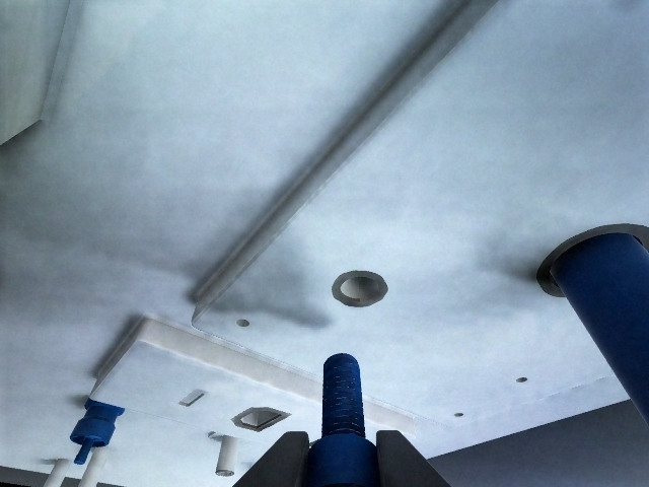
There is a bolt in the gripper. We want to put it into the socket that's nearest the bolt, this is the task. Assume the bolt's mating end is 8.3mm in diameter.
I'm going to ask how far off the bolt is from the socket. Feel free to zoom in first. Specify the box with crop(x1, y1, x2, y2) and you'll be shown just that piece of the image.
crop(160, 177, 470, 487)
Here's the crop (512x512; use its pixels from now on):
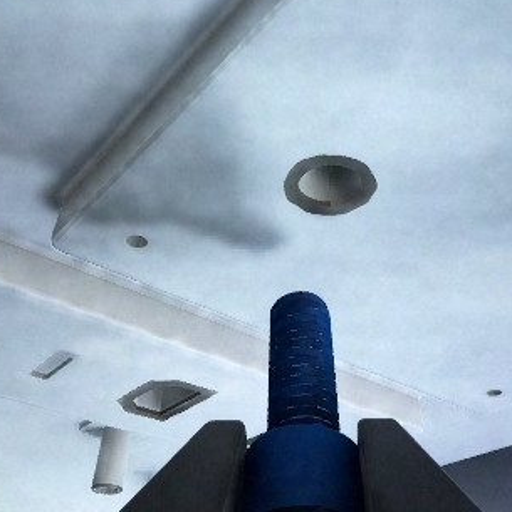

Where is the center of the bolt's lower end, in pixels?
(300,313)

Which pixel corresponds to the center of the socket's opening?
(330,186)

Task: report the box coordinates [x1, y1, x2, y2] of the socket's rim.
[298, 165, 362, 206]

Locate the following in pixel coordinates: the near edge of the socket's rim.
(329,165)

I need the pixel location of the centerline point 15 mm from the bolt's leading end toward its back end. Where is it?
(302,413)

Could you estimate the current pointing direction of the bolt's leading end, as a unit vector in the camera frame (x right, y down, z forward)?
[0.03, -0.44, 0.90]

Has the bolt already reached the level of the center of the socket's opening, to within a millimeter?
No

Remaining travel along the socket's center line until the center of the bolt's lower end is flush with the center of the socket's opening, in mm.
12 mm

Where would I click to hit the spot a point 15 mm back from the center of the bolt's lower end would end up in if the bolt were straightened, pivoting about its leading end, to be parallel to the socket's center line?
(303,432)

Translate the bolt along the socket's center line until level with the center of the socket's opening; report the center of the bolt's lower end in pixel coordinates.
(298,242)

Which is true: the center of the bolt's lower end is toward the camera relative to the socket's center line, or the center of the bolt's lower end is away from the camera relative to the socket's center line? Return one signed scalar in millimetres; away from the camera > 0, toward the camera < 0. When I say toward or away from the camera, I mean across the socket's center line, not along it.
13

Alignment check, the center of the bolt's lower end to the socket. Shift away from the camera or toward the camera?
Toward

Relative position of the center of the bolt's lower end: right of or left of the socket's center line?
Left

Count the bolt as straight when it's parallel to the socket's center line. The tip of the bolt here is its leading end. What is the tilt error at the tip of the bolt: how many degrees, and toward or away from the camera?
16.6° away from the camera

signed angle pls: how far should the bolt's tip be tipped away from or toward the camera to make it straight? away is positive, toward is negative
-16.6°
